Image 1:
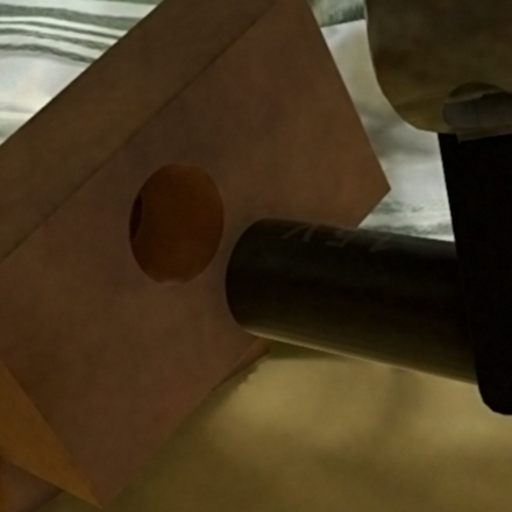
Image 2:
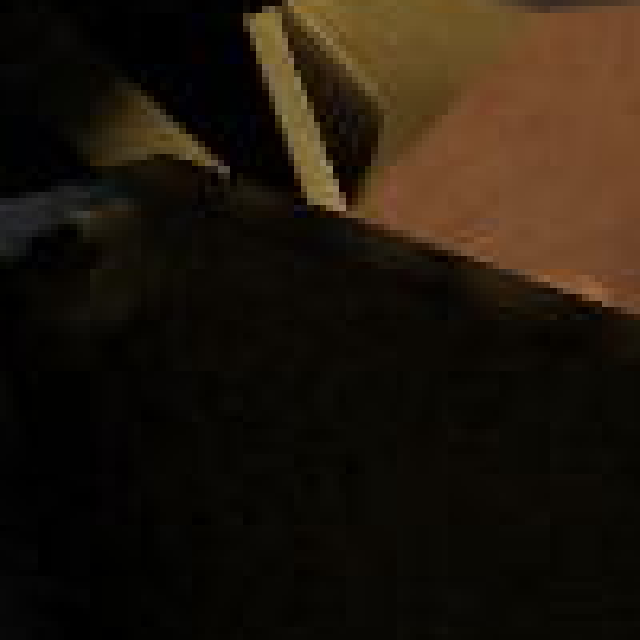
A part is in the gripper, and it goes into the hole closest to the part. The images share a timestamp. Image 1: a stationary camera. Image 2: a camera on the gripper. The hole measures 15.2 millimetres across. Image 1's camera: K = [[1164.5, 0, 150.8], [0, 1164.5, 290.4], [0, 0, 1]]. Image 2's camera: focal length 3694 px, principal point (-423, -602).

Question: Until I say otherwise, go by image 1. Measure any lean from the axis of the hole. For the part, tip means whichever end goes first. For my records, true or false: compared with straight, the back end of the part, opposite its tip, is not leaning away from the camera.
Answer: False

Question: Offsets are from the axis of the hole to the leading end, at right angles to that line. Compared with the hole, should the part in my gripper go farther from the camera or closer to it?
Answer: It should go closer to the camera.

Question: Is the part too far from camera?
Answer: Yes

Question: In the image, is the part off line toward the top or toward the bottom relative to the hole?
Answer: Toward the bottom

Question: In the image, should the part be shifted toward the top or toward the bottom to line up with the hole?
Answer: Toward the top

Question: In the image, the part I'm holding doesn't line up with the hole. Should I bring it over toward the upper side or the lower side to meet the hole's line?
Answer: upper
